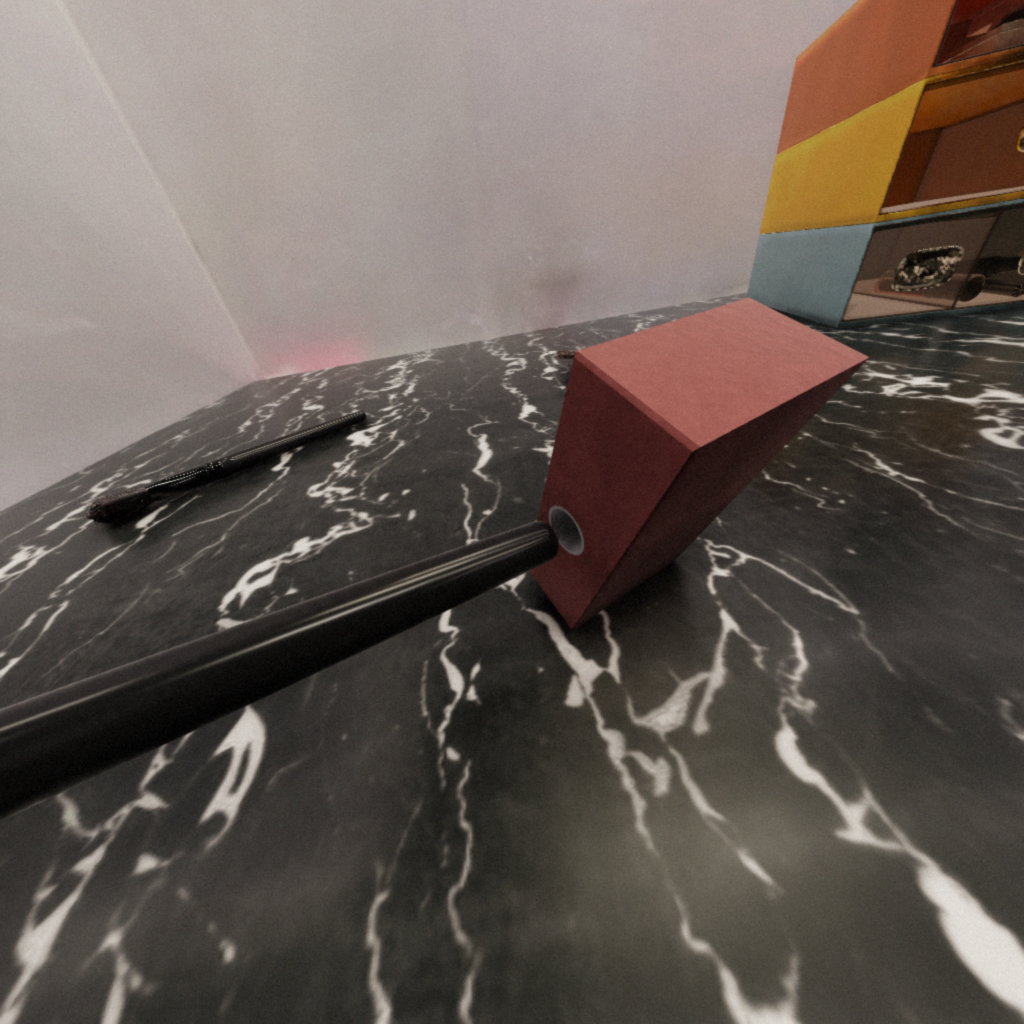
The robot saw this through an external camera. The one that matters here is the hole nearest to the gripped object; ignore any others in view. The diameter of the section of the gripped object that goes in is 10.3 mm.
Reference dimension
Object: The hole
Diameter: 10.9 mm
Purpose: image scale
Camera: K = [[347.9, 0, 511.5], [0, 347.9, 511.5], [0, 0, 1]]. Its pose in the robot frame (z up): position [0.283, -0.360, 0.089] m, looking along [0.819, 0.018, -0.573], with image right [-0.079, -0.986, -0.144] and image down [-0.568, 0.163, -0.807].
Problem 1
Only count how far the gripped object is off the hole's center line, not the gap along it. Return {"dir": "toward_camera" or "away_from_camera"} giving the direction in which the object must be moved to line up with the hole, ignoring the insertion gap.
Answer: {"dir": "away_from_camera"}
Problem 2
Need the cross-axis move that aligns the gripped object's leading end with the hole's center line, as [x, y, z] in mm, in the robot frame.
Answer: [1.8, 0.9, -2.2]
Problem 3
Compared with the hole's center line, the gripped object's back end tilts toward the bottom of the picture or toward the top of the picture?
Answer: Up
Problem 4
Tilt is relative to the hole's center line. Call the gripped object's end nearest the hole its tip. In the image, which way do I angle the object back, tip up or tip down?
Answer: Tip up
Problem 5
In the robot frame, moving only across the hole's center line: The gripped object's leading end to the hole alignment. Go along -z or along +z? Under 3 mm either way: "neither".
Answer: neither
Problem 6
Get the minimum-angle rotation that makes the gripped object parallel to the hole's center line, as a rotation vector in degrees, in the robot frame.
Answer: [-6, -3, 0]
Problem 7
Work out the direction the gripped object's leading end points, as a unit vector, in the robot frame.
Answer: [0.46, -0.88, -0.13]
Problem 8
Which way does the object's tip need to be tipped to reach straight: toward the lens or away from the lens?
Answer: Toward the lens, by 5°.
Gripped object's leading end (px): [553, 536]
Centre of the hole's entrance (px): [565, 530]
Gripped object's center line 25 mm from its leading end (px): [446, 581]
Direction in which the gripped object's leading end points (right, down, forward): [0.85, -0.30, 0.43]
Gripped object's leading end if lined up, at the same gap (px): [549, 539]
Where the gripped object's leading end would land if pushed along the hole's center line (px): [570, 527]
